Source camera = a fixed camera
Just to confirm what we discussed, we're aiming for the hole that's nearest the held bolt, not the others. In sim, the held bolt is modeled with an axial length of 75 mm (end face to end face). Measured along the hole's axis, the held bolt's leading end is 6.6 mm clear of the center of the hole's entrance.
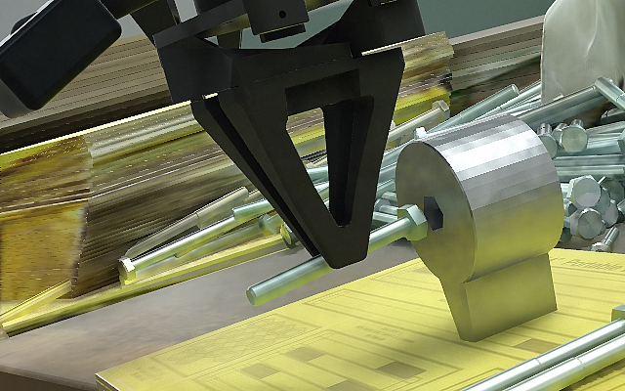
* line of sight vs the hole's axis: 63°
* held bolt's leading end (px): [418, 219]
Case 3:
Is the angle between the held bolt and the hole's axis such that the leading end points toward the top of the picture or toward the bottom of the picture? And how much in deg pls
5° up
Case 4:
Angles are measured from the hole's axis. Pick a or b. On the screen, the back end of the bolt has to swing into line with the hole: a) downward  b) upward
b
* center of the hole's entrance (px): [433, 213]
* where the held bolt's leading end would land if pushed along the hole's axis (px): [432, 214]
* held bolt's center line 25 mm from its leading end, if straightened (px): [361, 239]
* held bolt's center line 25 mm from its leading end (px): [364, 244]
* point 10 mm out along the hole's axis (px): [411, 221]
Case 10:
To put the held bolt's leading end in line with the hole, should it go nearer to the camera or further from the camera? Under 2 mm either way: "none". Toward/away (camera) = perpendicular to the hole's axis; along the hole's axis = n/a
none
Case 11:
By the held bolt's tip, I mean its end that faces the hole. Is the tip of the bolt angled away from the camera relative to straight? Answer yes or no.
yes
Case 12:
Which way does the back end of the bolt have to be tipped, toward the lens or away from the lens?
Away from the lens
